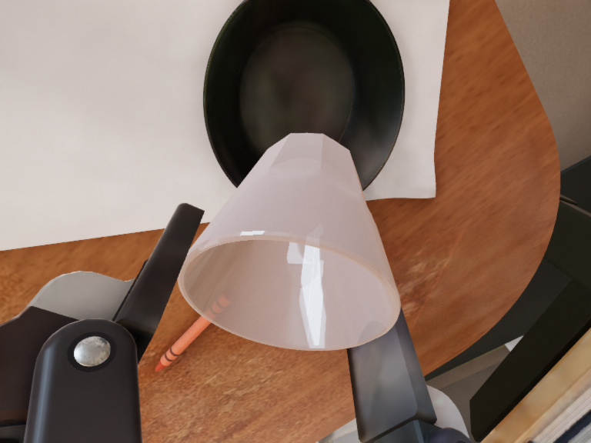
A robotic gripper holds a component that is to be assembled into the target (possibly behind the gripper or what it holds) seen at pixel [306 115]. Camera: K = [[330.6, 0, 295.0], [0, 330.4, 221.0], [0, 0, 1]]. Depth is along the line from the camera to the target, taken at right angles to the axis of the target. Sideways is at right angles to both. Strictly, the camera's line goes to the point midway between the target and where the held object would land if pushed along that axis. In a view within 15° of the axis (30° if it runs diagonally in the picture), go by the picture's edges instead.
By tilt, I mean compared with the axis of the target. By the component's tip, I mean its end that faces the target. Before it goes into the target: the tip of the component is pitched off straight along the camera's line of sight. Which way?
Toward the lens
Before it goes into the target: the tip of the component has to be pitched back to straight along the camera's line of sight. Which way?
Away from the lens
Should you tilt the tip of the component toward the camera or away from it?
away
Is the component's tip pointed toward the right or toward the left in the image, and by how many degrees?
Toward the right, 22°
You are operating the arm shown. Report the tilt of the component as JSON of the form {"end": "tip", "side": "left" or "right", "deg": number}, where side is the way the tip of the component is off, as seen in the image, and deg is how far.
{"end": "tip", "side": "right", "deg": 22}
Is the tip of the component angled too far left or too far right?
Too far right
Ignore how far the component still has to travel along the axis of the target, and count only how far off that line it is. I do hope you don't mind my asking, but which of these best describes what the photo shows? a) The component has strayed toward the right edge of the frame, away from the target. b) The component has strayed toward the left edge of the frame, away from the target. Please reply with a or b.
b
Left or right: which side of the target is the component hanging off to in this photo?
left
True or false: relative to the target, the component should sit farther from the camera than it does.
False
